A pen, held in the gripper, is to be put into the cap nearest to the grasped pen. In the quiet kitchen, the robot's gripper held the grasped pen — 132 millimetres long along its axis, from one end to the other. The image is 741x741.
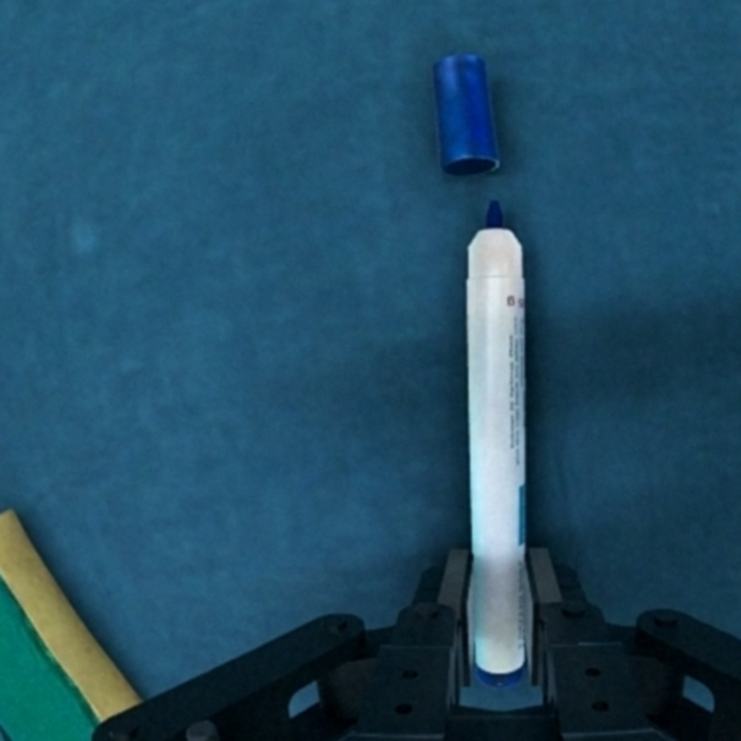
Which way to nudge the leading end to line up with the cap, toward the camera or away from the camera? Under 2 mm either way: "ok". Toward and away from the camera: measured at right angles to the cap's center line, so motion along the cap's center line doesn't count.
ok
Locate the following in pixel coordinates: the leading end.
(494,201)
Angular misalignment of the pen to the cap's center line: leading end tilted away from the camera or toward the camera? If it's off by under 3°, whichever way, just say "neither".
neither
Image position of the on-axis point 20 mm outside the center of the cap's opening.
(478,241)
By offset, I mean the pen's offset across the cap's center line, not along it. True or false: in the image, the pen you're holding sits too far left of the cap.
False
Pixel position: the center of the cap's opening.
(469,167)
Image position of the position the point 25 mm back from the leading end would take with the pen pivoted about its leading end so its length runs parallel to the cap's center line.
(505,297)
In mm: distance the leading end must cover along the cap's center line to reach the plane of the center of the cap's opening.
10.0 mm
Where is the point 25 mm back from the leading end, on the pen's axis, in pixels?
(495,298)
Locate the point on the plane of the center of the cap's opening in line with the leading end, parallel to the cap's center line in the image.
(490,164)
